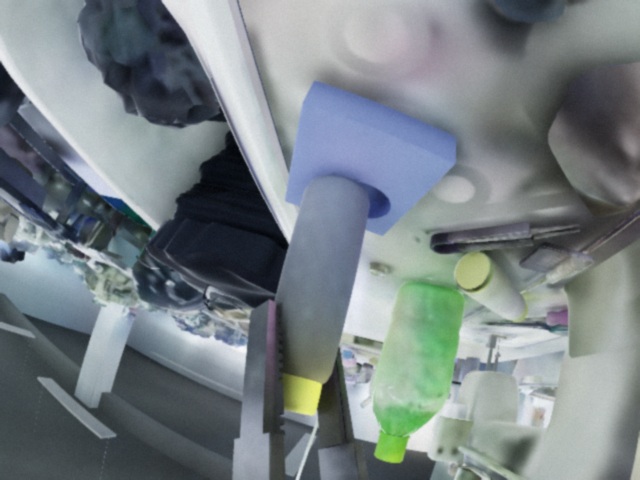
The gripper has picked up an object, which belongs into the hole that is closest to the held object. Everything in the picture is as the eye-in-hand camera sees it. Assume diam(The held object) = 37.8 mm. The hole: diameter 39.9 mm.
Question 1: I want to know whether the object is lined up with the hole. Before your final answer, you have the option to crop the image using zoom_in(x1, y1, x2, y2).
zoom_in(140, 120, 480, 460)
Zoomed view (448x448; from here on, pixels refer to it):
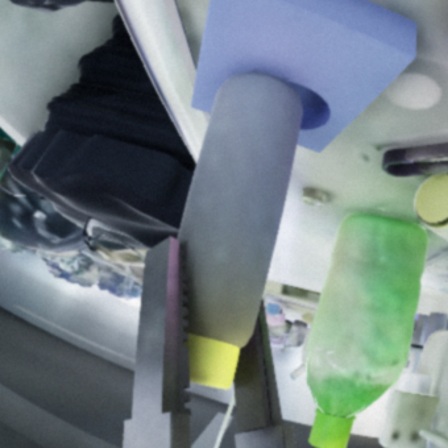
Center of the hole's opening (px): (287, 106)
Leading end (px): (260, 100)
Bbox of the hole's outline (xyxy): [244, 79, 330, 129]
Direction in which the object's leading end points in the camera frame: [0.21, -0.83, 0.52]
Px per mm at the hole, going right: 2.2
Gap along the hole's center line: 4.9 mm
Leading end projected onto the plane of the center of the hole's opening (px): (263, 91)
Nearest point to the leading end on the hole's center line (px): (284, 115)

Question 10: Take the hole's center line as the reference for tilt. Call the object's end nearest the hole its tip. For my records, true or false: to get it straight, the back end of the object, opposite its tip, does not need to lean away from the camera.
False

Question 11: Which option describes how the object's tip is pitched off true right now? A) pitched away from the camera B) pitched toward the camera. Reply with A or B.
A

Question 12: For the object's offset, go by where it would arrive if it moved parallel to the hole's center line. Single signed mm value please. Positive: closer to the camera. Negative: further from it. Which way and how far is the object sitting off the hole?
7.0

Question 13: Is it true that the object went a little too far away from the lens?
No

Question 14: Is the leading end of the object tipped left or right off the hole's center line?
Left

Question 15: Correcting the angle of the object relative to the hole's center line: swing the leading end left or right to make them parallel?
Right
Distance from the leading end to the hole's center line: 14.0 mm
